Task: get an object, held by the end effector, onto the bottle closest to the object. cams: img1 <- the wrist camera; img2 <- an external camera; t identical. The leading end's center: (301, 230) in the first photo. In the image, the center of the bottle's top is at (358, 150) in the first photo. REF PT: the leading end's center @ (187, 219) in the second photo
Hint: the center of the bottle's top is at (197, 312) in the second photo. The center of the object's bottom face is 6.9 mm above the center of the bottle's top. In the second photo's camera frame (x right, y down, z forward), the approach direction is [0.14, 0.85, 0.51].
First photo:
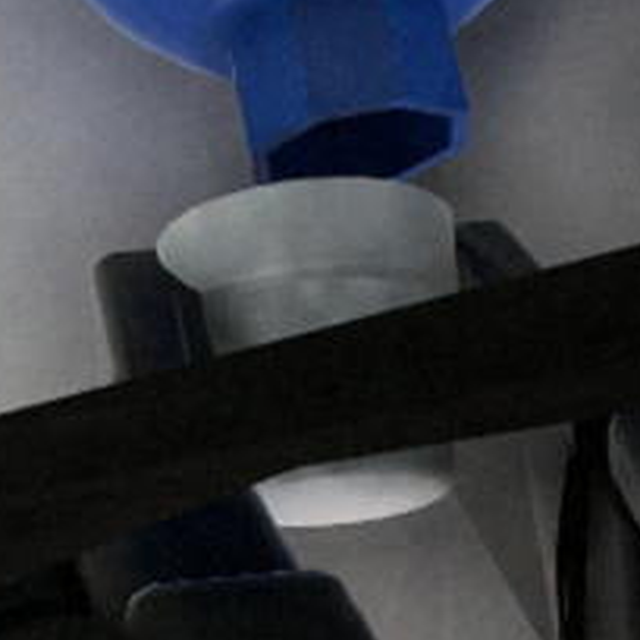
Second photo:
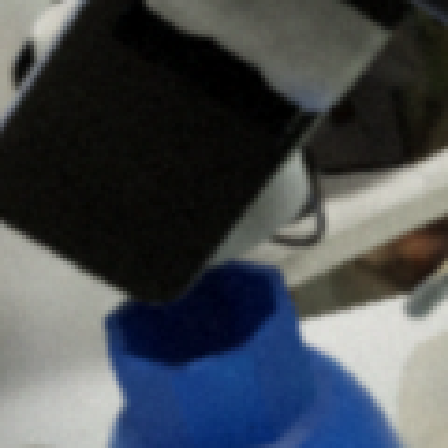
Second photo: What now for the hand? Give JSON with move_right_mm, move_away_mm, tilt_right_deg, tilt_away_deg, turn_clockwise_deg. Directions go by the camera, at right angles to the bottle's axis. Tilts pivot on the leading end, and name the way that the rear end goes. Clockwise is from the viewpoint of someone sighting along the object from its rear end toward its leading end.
{"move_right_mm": -1.7, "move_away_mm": -6.2, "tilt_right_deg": 0, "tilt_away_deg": -3, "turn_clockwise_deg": 0}
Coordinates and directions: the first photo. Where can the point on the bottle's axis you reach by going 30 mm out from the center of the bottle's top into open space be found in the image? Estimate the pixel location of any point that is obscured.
(432, 485)
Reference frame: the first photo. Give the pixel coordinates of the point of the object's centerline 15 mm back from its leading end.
(326, 399)
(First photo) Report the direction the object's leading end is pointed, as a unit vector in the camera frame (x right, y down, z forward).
[-0.06, -0.93, 0.37]
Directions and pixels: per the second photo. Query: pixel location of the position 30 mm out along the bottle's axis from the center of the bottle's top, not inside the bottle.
(117, 37)
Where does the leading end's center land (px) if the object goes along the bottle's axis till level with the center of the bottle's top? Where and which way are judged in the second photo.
(204, 276)
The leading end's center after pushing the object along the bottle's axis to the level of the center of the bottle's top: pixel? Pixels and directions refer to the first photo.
(286, 157)
